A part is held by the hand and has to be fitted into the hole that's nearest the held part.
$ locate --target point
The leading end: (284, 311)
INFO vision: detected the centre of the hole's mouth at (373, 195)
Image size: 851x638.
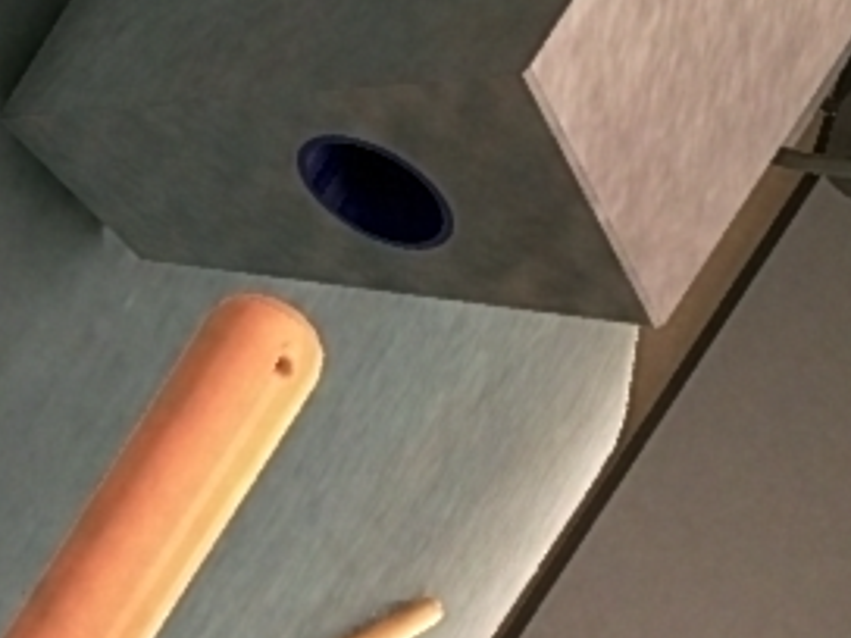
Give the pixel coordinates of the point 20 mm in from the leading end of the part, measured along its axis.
(192, 456)
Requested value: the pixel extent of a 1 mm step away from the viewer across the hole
4.0
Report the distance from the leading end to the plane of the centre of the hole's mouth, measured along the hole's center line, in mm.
20.6
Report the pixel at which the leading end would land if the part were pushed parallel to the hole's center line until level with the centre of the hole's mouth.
(380, 160)
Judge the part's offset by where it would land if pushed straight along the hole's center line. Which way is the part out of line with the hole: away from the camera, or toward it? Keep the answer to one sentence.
It is out of line toward the camera.
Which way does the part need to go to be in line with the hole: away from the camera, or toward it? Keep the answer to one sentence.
It needs to go away from the camera.
